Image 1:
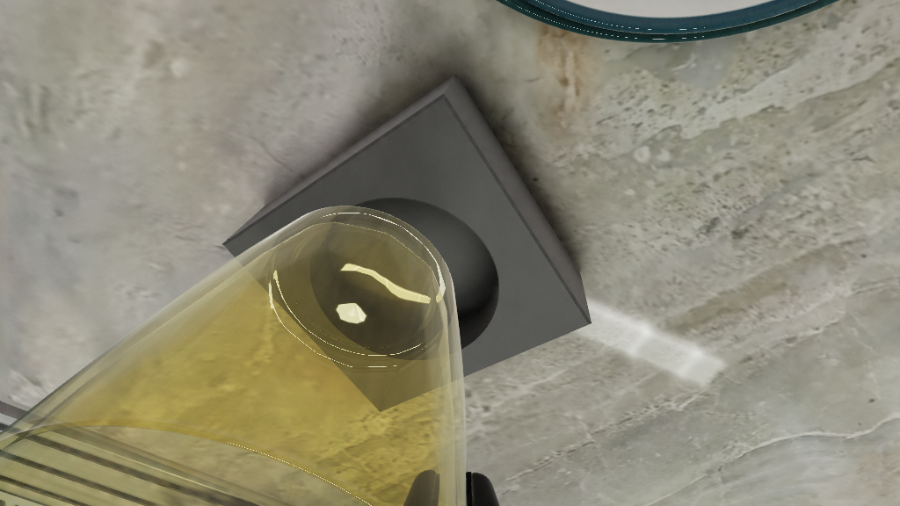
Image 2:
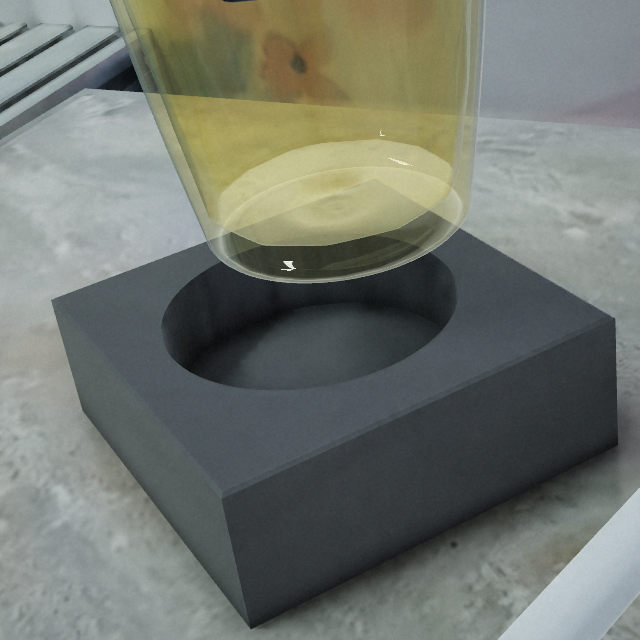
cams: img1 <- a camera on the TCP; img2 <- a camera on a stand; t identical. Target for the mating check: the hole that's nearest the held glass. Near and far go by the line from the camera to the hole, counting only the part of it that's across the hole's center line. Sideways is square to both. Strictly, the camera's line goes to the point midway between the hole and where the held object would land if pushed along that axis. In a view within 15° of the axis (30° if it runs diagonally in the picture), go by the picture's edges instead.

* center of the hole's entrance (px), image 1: x=403, y=286
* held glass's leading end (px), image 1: x=361, y=289
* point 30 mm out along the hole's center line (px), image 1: x=383, y=339
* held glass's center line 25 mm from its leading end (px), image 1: x=338, y=338
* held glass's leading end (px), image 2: x=338, y=219
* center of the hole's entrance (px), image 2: x=308, y=304
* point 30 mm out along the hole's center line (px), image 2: x=289, y=188
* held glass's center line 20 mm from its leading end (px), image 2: x=326, y=140
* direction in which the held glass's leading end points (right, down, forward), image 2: [0.15, 0.84, 0.51]
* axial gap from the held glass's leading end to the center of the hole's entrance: 16.2 mm
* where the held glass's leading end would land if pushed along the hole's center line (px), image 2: x=347, y=280
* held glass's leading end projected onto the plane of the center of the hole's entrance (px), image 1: x=374, y=264
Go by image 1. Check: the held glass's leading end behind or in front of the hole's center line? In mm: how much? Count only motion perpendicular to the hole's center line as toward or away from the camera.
4.1 mm in front
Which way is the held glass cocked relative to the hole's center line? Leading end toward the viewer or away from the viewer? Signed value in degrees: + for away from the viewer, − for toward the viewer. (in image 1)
-1
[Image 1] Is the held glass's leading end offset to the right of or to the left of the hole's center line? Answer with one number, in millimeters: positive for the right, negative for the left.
-12.5
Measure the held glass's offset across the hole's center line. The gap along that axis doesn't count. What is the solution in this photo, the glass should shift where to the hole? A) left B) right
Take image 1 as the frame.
B
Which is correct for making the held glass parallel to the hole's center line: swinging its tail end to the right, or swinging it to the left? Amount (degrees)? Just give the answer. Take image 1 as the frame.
1° left
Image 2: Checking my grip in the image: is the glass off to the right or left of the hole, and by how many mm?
Right, 10.0 mm
